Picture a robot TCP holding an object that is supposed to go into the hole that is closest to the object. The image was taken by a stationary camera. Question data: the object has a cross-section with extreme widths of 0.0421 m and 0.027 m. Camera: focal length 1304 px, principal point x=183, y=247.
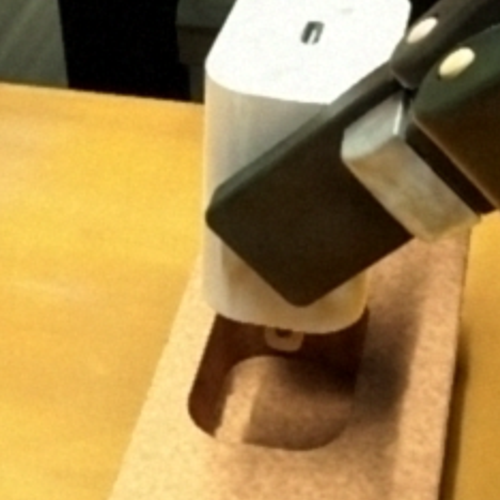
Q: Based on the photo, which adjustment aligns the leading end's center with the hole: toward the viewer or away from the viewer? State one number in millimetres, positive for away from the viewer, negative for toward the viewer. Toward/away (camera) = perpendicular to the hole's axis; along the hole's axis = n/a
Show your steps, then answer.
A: Leading end at x=289, y=325, hole at x=281, y=356
Gap along the axis ≈ 7.9 mm
Pushed straight in, it lands at x=289, y=357
Its miss has a component of 0.3 px toward the viewer
Scale that way ≈ 3.88 px/mm
Offset = 0.3 / 3.88 = 0.1 mm
Answer: 0.1
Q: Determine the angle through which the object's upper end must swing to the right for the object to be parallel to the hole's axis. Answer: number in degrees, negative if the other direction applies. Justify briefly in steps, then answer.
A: Leading end at x=289, y=325
50 mm back along its center line: x=309, y=76
If it were straight, that would be at x=291, y=89
The difference has a component of 18.0 px to the right
At about 6.48 px/mm, that's 18.0 / 6.48 = 2.8 mm
Its upper end leans asin(2.8 / 50) = 3° that way, so its leading end points to the left
Answer: -3
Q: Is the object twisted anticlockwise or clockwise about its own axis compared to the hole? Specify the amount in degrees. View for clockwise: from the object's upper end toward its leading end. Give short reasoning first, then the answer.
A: Across its leading end, its midline runs from x=273, y=322 to x=306, y=328
Matched to the hole, that would run from x=273, y=322 to x=306, y=328
So it's rolled about 0°
Answer: 0°
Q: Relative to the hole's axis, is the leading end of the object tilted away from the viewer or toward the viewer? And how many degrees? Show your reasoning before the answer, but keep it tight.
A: Leading end at x=289, y=325
50 mm back along its center line: x=309, y=76
If it were straight, that would be at x=291, y=89
The difference has a component of 14.2 px away from the viewer
At about 3.54 px/mm, that's 14.2 / 3.54 = 4.0 mm
Its upper end leans asin(4.0 / 50) = 5° that way, so its leading end points toward the viewer
Answer: 5° toward
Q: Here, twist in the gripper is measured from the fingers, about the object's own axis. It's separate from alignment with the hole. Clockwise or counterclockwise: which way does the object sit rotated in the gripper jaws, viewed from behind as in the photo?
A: Clockwise
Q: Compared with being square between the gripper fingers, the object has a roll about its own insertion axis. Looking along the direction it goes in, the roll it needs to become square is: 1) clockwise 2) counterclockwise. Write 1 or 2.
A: 2
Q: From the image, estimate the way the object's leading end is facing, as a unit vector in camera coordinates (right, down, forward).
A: [-0.01, 0.81, 0.58]
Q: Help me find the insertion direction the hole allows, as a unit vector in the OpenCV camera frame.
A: [0.05, 0.76, 0.64]
